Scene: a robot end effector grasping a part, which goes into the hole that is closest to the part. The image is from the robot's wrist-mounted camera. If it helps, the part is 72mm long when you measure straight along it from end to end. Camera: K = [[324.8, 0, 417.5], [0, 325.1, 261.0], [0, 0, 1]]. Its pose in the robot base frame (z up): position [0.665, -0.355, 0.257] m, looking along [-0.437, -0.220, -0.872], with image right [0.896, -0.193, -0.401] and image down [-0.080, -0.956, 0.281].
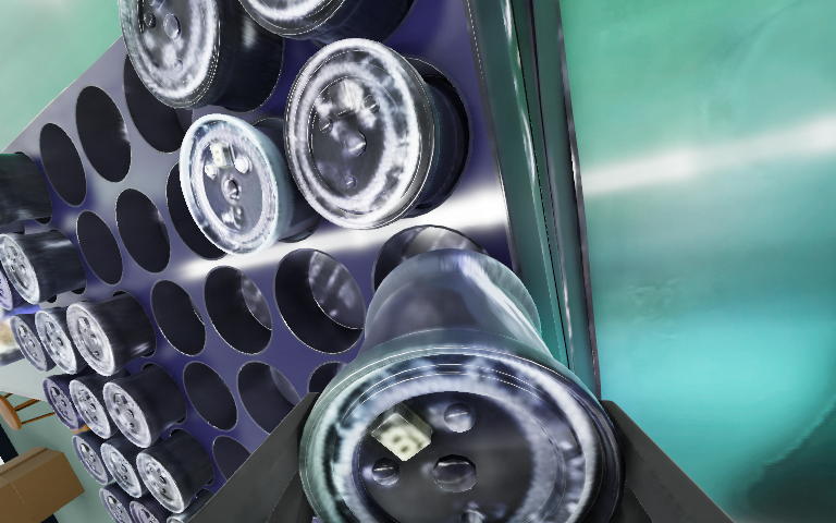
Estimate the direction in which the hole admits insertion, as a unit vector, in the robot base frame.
[0.00, 0.00, -1.00]

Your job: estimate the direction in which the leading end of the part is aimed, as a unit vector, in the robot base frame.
[-0.32, 0.07, -0.95]

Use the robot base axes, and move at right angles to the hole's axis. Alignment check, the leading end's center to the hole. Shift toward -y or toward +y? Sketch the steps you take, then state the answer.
Move to the right ≈ -20.1 mm, along [0.98, -0.21, 0.00]
Move toward the bottom of the picture ≈ 0.1 mm, along [-0.21, -0.98, 0.00]
y: -20.1 × -0.21 + 0.1 × -0.98 = 4.1 mm
=> +y

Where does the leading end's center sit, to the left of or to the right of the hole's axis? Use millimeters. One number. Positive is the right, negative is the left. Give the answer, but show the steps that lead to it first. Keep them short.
Leading end at [450, 326], hole at [432, 292]
Gap along the axis ≈ 30.7 mm
Pushed straight in, it lands at [469, 298]
Its miss has a component of 36.8 px to the right
Scale that way ≈ 1.84 px/mm
Offset = 36.8 / 1.84 = 20.0 mm
=> 20.0

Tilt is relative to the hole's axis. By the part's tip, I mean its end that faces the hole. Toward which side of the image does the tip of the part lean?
Left

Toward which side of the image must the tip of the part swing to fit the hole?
Right

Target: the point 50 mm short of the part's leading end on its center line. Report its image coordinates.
[453, 412]

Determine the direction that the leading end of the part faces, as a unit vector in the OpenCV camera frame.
[0.08, -0.30, 0.95]
